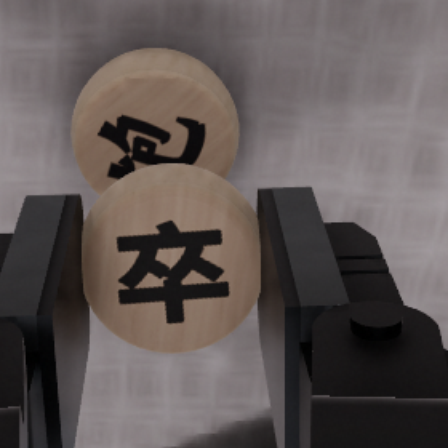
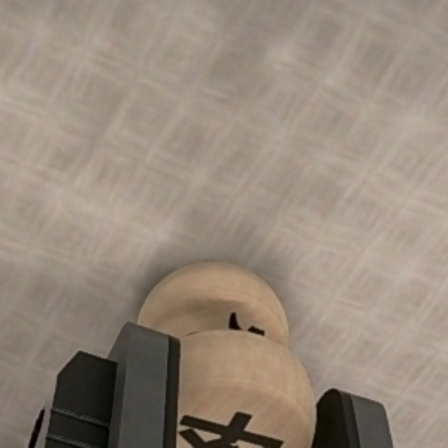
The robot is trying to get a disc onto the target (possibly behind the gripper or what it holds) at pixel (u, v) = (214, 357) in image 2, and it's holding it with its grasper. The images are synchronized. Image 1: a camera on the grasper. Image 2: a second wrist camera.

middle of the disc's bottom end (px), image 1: (172,243)
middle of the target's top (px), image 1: (154,148)
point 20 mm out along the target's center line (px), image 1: (150,216)
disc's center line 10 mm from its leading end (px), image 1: (172,270)
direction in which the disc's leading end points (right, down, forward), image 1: [-0.03, -0.31, 0.95]
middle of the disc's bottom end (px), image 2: (225,385)
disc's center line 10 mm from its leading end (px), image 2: (224,440)
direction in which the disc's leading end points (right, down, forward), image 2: [0.00, -0.66, 0.75]
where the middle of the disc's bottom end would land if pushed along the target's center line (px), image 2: (216,320)
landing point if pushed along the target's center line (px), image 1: (173,188)
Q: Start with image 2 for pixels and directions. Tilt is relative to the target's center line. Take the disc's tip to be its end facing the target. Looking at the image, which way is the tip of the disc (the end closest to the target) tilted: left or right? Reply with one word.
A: right
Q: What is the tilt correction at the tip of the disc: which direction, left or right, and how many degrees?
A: Left, 6°
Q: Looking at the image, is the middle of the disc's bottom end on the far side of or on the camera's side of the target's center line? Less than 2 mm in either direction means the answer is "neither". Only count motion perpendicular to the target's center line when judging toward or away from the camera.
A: camera's side
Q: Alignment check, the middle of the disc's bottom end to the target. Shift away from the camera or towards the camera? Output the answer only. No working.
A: away
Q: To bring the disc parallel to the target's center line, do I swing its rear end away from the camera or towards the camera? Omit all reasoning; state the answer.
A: towards
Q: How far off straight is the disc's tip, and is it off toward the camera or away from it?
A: 8°, toward the camera
